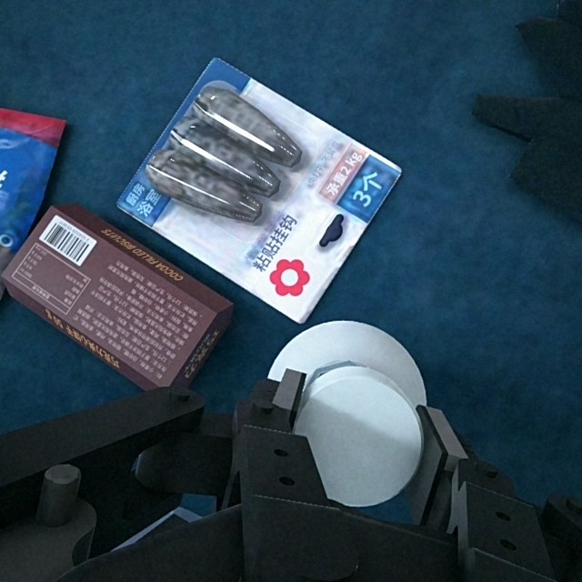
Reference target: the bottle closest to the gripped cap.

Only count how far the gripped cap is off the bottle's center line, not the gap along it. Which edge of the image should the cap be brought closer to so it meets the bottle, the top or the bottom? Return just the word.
top
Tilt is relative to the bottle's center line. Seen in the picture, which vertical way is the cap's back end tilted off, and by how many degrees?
Down, 9°
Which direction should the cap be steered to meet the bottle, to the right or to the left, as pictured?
It should be steered to the left.
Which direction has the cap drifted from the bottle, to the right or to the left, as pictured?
It has drifted to the right.
